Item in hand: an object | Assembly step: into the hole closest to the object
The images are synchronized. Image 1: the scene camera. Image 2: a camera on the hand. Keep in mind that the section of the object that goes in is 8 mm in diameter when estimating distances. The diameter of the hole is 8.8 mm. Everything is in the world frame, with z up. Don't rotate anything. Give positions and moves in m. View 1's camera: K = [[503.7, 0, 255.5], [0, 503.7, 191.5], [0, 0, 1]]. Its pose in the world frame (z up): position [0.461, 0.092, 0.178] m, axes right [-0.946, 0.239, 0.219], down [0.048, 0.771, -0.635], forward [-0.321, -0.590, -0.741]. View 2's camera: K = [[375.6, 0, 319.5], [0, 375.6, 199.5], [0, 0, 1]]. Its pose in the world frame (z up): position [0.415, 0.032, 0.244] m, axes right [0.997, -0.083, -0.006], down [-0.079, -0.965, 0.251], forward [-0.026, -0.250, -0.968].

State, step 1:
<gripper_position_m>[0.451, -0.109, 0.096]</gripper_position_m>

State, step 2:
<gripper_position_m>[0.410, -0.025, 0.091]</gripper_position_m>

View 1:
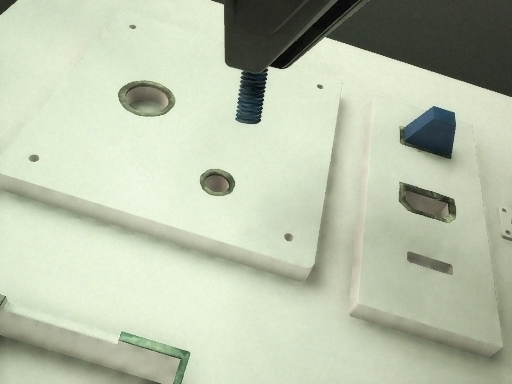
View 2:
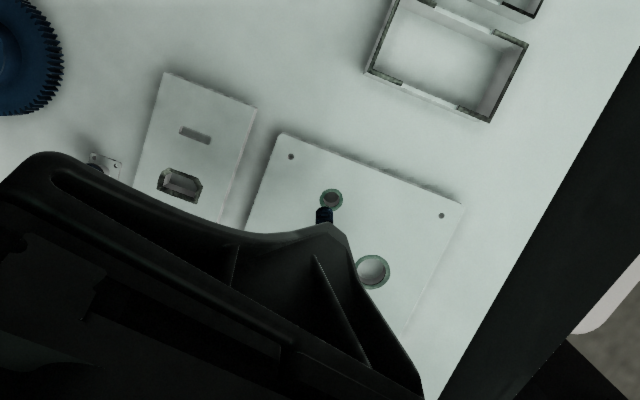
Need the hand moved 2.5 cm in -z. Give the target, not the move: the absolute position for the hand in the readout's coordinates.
[0.410, -0.025, 0.066]
